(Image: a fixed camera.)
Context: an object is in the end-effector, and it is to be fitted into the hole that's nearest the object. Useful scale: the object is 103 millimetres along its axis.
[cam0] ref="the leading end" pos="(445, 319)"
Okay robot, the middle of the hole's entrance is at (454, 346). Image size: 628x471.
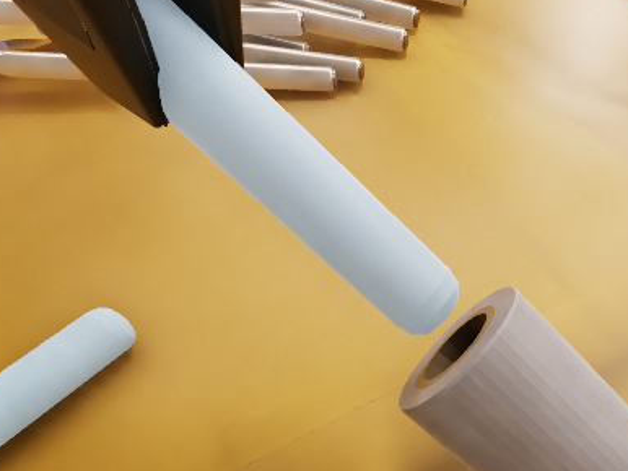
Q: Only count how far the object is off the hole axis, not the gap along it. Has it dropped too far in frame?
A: No
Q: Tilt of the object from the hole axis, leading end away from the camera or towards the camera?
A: Towards
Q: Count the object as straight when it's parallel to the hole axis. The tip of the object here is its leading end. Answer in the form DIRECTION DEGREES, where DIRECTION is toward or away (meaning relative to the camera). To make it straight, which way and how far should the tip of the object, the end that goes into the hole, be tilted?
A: away 2
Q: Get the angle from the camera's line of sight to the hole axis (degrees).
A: 76
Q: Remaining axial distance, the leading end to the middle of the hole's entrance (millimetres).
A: 4 mm
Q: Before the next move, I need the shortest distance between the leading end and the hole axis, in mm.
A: 2
